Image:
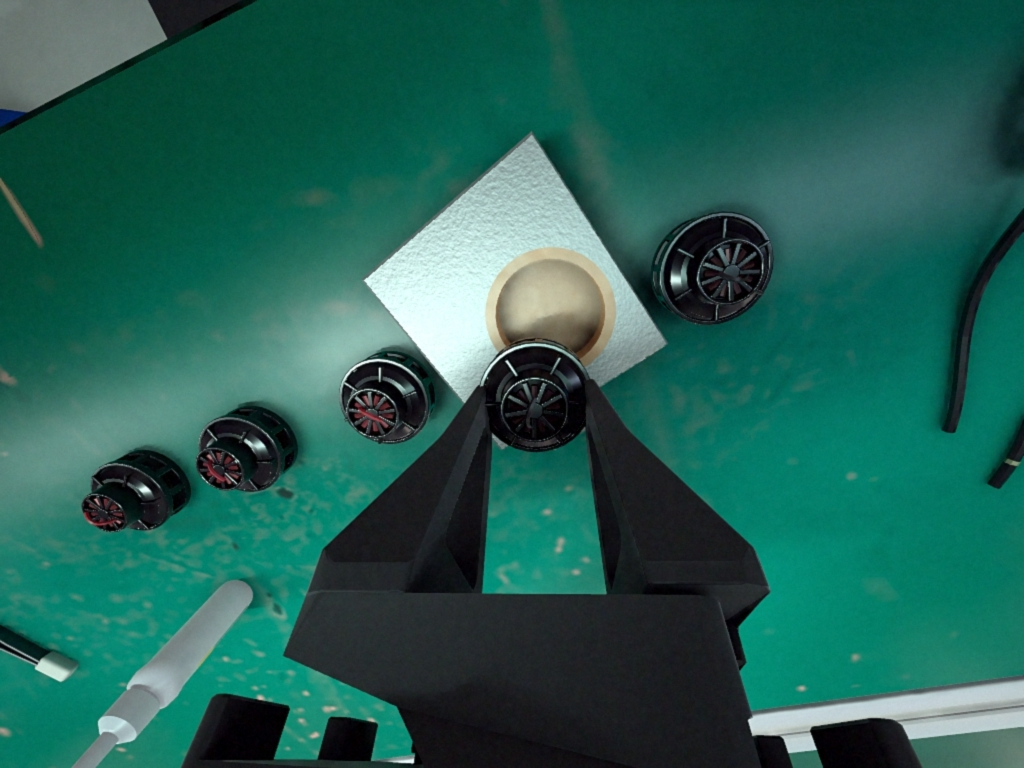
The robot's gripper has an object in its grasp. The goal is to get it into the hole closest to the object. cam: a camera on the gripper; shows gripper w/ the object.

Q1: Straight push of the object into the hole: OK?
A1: Not yet. Swing the object's rear end 4 degrees toward the bottom of the picture, pivoting on its leading end. Move the object 4.4 mm right and 26.4 mm toward the top of the picture. Then slide it straight in.
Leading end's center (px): (535, 388)
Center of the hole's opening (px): (549, 315)
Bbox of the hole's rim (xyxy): [495, 258, 605, 368]
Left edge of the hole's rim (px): (495, 315)
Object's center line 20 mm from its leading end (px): (535, 404)
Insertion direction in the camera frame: [0.07, -0.33, 0.94]
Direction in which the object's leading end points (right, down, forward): [0.07, -0.25, 0.96]
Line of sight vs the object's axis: 15 degrees

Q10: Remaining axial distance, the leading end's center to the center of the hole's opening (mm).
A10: Unclear when looking along the axis: probably 0 to 16 mm. A side view would help.
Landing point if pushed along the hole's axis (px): (536, 385)
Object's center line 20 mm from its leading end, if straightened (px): (534, 409)
